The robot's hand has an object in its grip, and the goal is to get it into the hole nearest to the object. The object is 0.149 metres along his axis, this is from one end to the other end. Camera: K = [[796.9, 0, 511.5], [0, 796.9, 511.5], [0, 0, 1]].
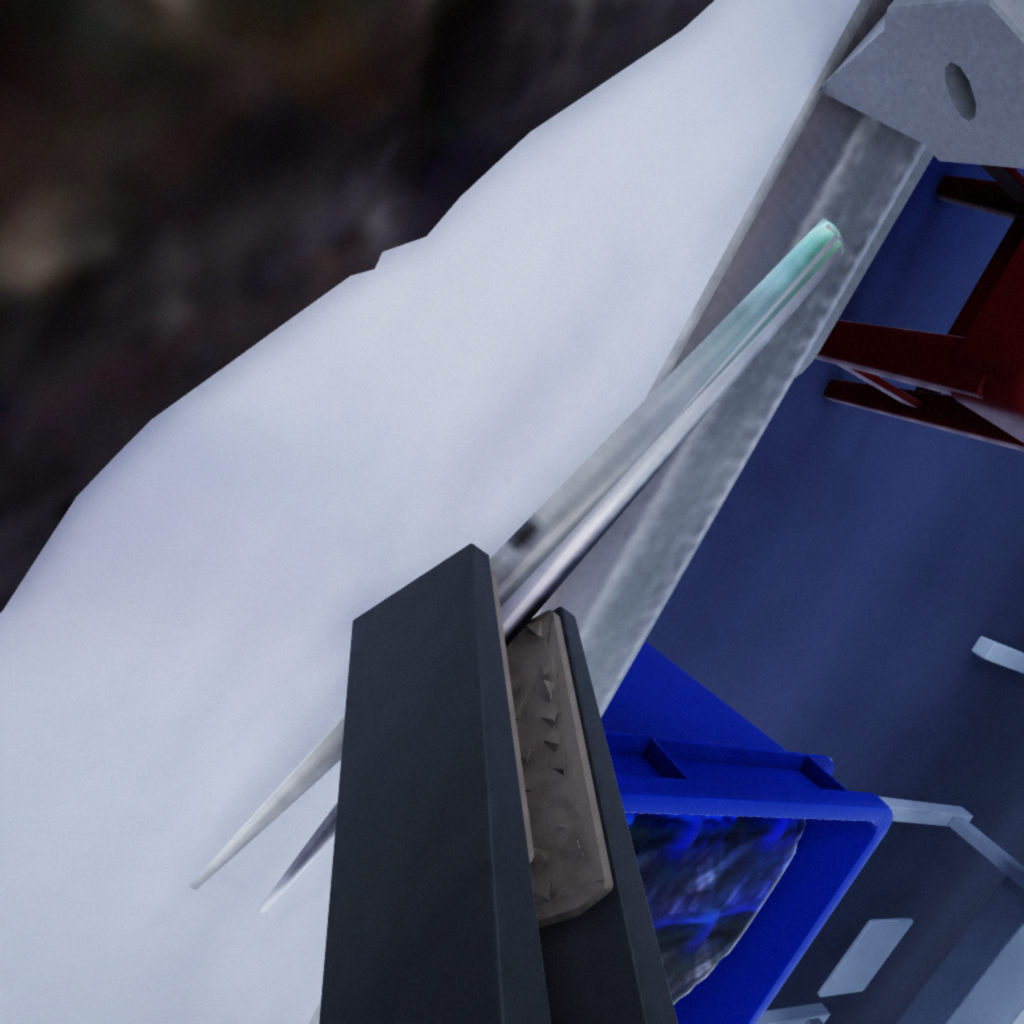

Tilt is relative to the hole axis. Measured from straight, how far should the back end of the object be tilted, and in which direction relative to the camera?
4°, toward the camera
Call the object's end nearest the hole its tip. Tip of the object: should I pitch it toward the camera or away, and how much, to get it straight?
Away, 4°
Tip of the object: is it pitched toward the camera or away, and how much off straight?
Toward, 4°
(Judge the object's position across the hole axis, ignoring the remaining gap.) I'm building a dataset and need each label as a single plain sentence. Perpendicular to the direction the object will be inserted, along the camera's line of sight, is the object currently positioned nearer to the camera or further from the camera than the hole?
It is positioned nearer to the camera.
